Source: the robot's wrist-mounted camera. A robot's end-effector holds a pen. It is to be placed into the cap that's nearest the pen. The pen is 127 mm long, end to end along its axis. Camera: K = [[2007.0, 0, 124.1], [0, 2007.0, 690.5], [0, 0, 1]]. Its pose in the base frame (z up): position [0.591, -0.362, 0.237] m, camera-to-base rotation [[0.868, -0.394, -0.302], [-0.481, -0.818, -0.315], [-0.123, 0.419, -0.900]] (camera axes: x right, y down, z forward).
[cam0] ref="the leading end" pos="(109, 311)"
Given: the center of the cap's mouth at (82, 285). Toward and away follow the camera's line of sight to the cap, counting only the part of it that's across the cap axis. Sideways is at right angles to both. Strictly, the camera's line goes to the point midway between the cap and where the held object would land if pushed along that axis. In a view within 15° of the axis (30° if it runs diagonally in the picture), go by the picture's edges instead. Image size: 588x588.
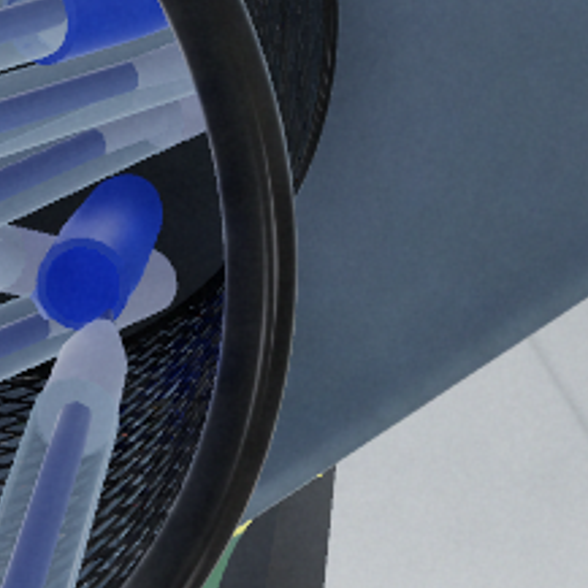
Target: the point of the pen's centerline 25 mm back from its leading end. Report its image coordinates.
(75, 417)
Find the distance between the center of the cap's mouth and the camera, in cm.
20.3 cm
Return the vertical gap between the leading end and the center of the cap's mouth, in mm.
3
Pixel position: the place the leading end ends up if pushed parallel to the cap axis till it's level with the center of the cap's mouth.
(113, 302)
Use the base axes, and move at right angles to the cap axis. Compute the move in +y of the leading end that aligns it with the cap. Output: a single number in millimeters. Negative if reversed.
3
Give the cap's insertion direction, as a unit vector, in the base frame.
[0.00, 0.00, -1.00]
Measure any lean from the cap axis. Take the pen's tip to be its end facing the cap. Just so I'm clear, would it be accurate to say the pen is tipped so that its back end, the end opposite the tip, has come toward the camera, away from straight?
No
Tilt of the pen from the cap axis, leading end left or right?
Left
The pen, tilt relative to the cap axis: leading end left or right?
Left
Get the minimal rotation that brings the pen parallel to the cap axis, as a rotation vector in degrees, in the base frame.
[-7, 3, 0]
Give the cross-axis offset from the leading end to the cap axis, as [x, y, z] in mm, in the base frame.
[-1.9, 2.9, 0.0]
